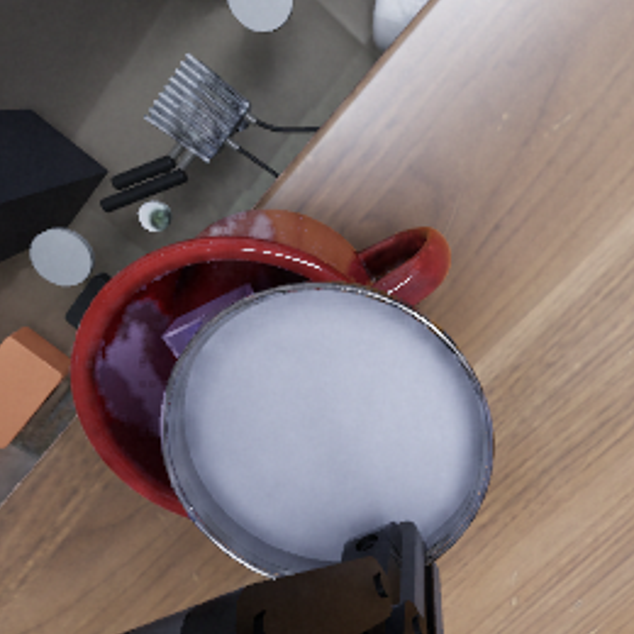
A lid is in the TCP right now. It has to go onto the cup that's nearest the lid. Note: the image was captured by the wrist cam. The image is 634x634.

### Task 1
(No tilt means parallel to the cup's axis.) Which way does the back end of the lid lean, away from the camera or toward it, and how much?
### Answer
Toward the camera, 4 degrees.
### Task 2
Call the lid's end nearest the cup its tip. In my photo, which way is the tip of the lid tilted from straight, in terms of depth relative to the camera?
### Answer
Away from the camera
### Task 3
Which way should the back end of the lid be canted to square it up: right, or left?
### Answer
It should be canted right.
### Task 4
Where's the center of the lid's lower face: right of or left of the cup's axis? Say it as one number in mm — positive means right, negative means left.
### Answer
26.3
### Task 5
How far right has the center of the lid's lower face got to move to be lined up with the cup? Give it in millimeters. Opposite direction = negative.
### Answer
-26.3
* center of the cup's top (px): (243, 400)
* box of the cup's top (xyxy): [68, 240, 405, 529]
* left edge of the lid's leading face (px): (186, 391)
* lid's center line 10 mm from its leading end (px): (328, 445)
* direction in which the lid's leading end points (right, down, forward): [0.04, -0.30, 0.95]
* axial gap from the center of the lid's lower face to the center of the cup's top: 8.0 mm
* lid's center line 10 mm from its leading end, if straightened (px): (333, 448)
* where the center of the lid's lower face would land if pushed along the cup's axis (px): (335, 416)
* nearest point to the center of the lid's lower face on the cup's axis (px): (238, 413)
